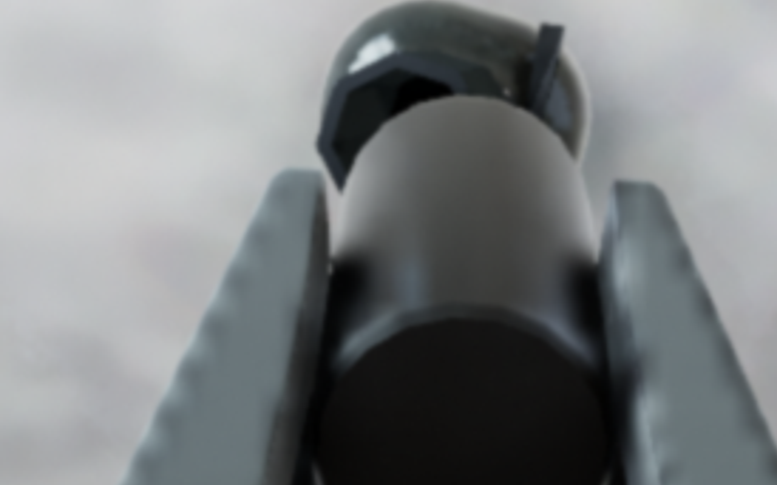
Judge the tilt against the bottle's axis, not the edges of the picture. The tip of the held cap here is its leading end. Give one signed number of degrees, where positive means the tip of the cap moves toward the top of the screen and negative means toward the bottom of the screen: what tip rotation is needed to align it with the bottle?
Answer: -14
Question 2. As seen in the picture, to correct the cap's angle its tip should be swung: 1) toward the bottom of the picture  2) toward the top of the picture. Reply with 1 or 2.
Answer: 1
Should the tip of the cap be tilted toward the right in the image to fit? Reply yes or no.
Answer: yes
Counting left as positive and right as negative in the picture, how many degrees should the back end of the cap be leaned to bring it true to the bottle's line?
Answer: 4°
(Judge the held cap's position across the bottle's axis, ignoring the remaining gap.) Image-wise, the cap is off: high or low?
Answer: Low
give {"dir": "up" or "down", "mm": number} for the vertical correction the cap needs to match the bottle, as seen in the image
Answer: {"dir": "up", "mm": 6}
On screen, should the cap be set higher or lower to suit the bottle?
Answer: higher
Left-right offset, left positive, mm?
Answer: -7 mm
